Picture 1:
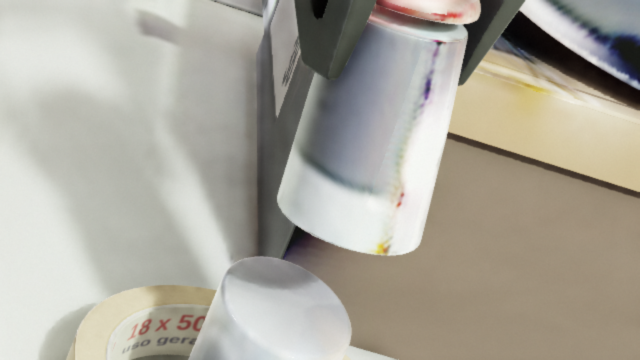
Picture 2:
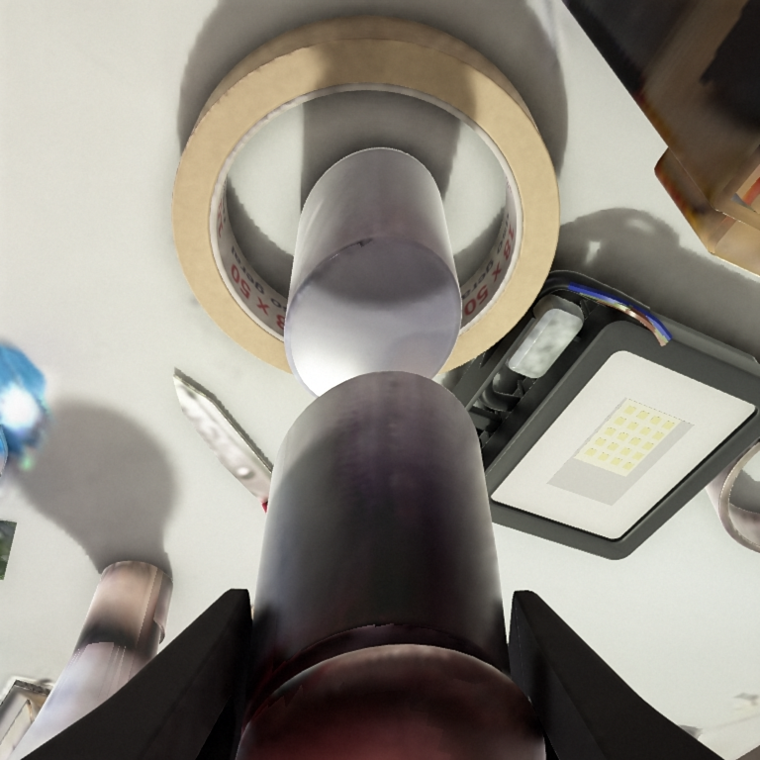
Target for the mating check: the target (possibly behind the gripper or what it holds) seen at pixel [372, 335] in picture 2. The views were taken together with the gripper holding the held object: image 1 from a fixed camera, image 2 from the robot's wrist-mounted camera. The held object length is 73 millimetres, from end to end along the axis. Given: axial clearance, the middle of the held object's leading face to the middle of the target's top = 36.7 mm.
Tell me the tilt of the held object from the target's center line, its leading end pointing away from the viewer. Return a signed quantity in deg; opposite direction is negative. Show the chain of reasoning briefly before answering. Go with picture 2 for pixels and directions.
Leading end at (375, 481)
50 mm back along its center line: (375, 689)
If it were straight, that would be at (380, 736)
The difference has a component of 38.0 px toward the viewer
At about 3.47 px/mm, that's 38.0 / 3.47 = 11.0 mm
Its rear end leans asin(11.0 / 50) = 13° that way, so its leading end points away from the viewer
Final answer: 13

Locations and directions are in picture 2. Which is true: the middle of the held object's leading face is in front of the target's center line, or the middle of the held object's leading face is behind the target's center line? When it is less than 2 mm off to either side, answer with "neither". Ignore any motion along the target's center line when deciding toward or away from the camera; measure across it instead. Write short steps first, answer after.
Picture 2: leading end at (375, 481), target at (372, 335)
Picture 1: leading end at (348, 218), target at (288, 305)
Let g be the gap along the axis, d the offset away from picture 2's camera, and s the offset to the right in picture 2
s ≈ -0.1 mm
In picture 2 it looks 28.6 mm out along the axis: 0.59 g + 0.81 d = 28.6
In picture 1 it looks 28.1 mm out along the axis: 0.86 g - 0.39 d + 0.33 s = 28.1
Solving: g = 36.6 mm, d = 8.6 mm
Final answer: Behind

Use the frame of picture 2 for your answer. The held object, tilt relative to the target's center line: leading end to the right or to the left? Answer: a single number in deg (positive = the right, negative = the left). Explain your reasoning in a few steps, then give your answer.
Leading end at (375, 481)
50 mm back along its center line: (375, 689)
If it were straight, that would be at (380, 736)
The difference has a component of 4.1 px to the left
At about 7.08 px/mm, that's 4.1 / 7.08 = 0.6 mm
Its rear end leans asin(0.6 / 50) = 1° that way, so its leading end points to the right
Final answer: 1
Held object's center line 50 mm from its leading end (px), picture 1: (395, 45)
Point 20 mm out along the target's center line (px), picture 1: (313, 248)
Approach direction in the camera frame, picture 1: [-0.36, 0.81, 0.46]
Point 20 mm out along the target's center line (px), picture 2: (373, 392)
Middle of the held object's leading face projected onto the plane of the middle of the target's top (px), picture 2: (372, 364)
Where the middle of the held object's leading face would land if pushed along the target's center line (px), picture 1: (300, 324)

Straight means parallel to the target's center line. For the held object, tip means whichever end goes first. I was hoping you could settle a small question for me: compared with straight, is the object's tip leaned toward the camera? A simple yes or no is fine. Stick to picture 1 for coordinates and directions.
Yes
